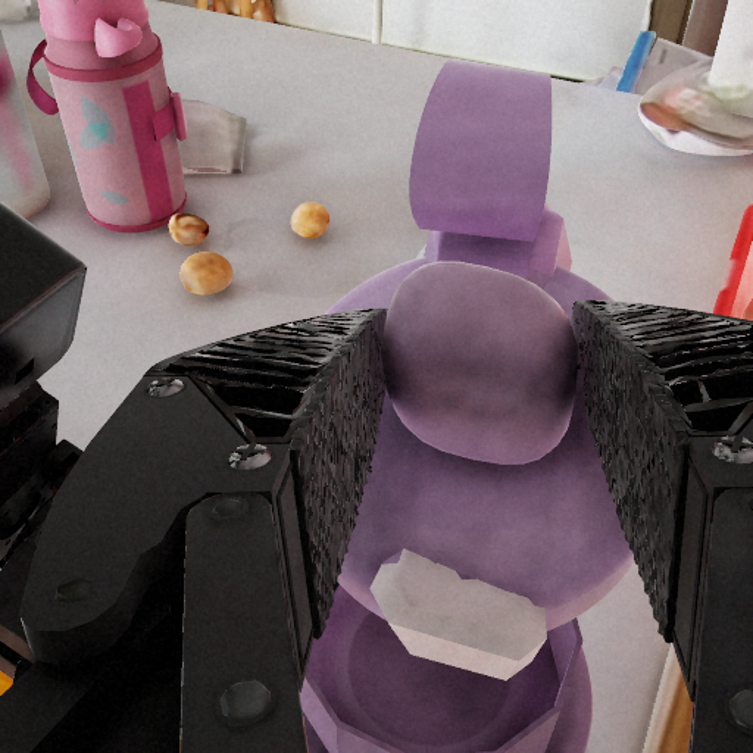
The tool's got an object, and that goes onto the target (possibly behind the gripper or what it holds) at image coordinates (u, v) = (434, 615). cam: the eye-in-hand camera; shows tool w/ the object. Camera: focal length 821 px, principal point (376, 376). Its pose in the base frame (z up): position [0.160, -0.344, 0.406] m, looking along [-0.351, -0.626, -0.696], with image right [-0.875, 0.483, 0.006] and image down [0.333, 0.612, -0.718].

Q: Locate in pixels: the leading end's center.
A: (472, 459)
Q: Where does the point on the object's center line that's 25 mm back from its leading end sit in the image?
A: (468, 412)
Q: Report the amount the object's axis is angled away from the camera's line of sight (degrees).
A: 22
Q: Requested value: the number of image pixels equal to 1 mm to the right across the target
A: 4.0
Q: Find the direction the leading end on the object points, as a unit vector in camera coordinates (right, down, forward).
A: [0.13, 0.46, 0.88]
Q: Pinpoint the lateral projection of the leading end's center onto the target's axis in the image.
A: (446, 505)
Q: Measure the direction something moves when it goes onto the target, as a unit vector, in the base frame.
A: [0.00, 0.00, -1.00]
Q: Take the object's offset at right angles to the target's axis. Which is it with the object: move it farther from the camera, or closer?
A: Move it closer to the camera, 13.8 mm.
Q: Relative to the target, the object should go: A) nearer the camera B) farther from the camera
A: A
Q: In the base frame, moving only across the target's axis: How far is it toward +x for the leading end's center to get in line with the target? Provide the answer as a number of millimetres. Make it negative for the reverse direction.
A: 12.0
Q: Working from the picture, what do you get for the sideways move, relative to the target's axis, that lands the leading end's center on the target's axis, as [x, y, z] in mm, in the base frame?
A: [12.0, 8.1, 0.0]
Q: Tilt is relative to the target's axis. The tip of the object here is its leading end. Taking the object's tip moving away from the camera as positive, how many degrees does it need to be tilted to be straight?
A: -19°
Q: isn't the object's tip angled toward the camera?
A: no
